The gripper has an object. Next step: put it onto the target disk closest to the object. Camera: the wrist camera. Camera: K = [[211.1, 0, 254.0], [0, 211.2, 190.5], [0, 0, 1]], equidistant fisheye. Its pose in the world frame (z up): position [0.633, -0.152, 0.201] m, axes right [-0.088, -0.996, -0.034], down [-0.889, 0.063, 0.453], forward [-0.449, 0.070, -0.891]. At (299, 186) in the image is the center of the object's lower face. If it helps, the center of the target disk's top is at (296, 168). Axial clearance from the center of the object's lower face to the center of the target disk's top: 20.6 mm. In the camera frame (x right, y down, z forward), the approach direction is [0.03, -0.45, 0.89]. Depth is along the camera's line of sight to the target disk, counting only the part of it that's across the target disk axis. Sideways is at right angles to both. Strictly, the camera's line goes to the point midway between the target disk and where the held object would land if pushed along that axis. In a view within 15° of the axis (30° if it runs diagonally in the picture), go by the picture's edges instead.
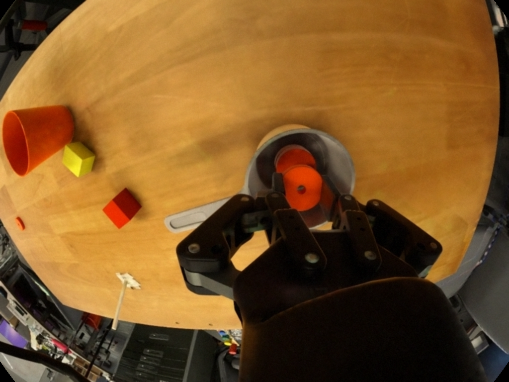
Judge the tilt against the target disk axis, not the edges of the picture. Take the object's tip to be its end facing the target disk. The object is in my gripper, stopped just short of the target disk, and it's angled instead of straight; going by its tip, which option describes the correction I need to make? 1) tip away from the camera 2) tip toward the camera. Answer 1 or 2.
2
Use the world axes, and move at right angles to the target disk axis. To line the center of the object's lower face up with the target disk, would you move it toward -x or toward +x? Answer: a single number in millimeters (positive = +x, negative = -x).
+7.5
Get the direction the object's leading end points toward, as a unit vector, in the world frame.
[-0.19, 0.03, -0.98]
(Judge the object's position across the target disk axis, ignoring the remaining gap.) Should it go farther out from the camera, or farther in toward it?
Farther in toward the camera, 6.9 mm.
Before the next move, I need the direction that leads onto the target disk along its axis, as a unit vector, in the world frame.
[0.00, 0.00, -1.00]
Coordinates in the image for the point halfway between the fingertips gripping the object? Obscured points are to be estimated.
(299, 184)
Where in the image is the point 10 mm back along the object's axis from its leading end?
(301, 189)
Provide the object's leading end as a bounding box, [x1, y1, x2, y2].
[277, 164, 320, 206]
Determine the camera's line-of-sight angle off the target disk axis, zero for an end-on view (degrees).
23 degrees
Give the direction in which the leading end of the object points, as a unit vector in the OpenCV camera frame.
[0.02, -0.28, 0.96]
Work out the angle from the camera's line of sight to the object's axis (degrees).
18 degrees
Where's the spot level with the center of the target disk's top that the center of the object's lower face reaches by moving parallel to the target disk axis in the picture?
(296, 176)
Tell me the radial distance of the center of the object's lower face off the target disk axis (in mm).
7.5 mm
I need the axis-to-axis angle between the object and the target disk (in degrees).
11 degrees
